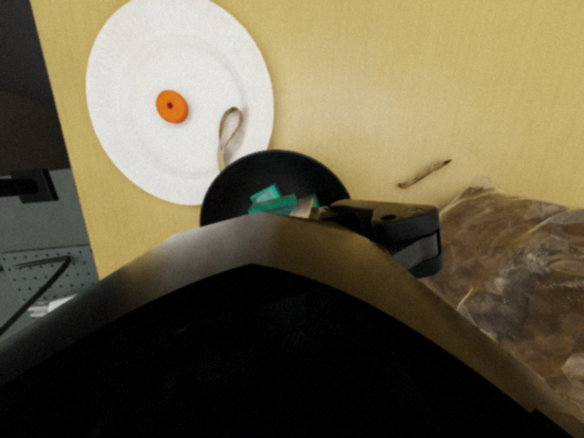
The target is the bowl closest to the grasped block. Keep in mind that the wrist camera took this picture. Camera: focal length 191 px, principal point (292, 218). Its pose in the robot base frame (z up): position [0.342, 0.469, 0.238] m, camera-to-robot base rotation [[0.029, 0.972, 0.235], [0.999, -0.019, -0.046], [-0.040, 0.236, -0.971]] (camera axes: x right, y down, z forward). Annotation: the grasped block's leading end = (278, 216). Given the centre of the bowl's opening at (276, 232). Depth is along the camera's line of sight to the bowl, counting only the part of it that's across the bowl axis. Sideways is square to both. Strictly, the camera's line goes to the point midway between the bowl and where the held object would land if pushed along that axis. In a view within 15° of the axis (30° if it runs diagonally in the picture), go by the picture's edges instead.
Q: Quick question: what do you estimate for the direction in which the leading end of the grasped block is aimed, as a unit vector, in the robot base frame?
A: [-0.03, -0.10, -0.99]
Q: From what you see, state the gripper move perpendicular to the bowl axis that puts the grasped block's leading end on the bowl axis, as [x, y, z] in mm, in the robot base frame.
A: [21.9, -4.3, 0.0]
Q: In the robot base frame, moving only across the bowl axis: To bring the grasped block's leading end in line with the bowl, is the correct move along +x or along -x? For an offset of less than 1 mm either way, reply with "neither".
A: +x
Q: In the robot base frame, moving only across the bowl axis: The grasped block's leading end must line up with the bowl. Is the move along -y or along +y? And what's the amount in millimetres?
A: -y, 4.3 mm
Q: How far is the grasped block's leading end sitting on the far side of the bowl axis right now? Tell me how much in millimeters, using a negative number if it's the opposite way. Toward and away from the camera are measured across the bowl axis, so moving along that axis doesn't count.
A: -21.7
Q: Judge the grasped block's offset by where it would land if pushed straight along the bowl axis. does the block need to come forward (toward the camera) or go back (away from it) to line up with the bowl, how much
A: back, 21.7 mm
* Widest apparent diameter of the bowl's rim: 154 px
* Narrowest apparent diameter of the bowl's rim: 146 px
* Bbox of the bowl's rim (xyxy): [201, 152, 354, 299]
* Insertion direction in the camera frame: [0.04, -0.24, 0.97]
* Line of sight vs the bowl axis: 19°
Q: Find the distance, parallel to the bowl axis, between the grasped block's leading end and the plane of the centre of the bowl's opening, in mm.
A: Hard to tell from this far: about 13 to 35 mm. A closer look would settle it.
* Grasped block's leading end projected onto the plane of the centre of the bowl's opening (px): (279, 213)
